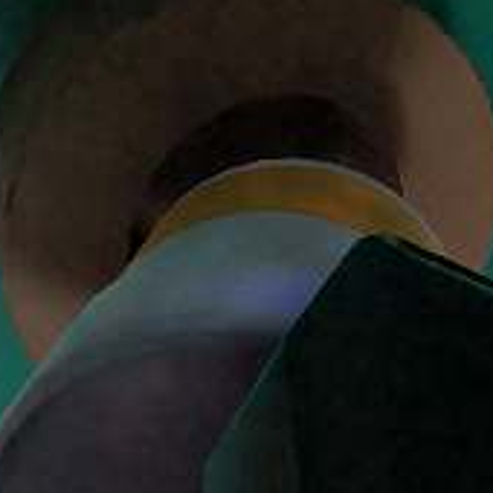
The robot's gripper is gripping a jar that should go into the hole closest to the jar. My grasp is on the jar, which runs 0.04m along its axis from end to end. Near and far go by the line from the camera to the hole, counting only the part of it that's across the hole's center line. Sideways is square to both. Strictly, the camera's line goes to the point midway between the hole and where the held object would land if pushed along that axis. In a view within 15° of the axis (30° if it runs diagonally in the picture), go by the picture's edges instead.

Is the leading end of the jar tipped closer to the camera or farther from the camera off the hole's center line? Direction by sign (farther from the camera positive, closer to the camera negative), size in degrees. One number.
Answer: 21
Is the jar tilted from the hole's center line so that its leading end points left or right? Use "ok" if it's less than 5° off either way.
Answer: Right
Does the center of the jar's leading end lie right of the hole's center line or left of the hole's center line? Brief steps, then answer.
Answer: Leading end at [292, 311], hole at [270, 237]
Gap along the axis ≈ 14.8 mm
Pushed straight in, it lands at [242, 243]
Its miss has a component of 25.6 px left
Scale that way ≈ 9.17 px/mm
Offset = 25.6 / 9.17 = 2.8 mm
Answer: Left
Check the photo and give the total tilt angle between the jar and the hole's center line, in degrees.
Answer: 28
